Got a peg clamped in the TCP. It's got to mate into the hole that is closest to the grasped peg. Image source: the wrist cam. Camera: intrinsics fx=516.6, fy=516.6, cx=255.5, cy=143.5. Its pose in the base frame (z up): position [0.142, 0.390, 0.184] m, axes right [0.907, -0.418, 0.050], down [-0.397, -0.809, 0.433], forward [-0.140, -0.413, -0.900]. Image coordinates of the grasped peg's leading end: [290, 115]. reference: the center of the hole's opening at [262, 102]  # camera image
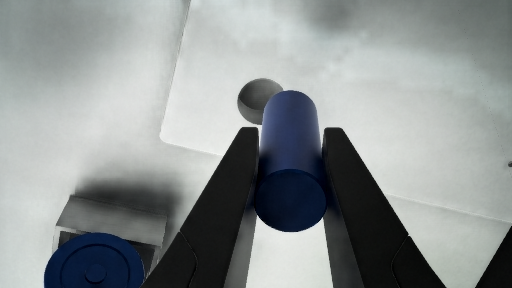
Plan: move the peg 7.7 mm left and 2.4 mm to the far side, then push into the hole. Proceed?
No. Swing the peg's back end 6 deg right, pivoting on its leading end. Then make that move, and guide it straight in.

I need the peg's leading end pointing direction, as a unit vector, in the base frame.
[0.10, -0.04, -0.99]

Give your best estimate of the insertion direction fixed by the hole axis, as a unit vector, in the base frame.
[0.00, 0.00, -1.00]

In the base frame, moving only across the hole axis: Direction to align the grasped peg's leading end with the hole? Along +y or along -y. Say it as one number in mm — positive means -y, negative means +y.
0.7

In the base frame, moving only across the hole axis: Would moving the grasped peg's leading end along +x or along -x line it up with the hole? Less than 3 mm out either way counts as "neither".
-x

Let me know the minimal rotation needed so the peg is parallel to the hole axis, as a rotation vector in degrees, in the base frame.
[2, 6, 0]
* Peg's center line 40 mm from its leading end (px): [290, 181]
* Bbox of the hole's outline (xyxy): [237, 78, 287, 124]
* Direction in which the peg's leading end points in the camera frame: [0.06, -0.44, 0.90]
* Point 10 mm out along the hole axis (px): [264, 113]
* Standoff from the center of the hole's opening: 21.6 mm
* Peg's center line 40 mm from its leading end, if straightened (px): [309, 181]
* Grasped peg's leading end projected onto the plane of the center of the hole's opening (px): [283, 90]
